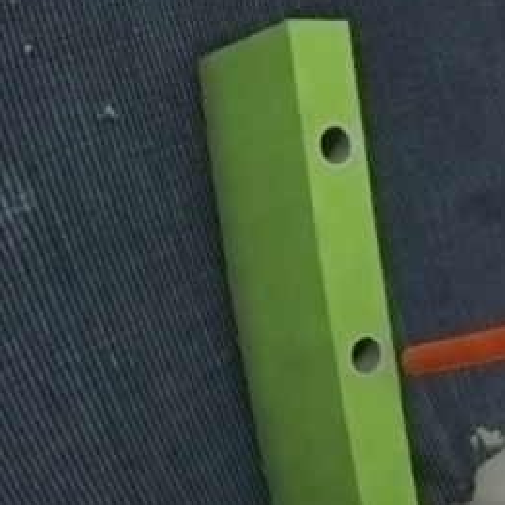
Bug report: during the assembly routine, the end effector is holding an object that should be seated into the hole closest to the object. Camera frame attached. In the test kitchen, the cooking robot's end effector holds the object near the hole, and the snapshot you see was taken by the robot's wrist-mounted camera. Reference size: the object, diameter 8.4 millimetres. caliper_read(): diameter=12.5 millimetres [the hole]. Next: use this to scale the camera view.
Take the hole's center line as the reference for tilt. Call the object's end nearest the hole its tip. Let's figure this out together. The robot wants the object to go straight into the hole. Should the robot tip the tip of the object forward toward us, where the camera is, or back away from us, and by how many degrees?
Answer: Forward toward us, 4 degrees.
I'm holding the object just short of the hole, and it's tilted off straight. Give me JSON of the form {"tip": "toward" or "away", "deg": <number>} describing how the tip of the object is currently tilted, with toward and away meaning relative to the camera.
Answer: {"tip": "away", "deg": 4}
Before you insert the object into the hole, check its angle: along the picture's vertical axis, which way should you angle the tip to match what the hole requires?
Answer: Up
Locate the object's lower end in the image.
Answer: (411, 361)
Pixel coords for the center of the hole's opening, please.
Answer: (366, 355)
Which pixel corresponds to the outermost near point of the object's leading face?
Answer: (401, 360)
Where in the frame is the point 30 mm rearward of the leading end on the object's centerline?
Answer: (478, 347)
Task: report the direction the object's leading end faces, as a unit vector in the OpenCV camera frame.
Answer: [-0.68, 0.21, 0.71]
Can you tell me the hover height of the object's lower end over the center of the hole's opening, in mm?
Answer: 19.9 mm
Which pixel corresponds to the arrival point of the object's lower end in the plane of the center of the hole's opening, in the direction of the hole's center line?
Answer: (370, 356)
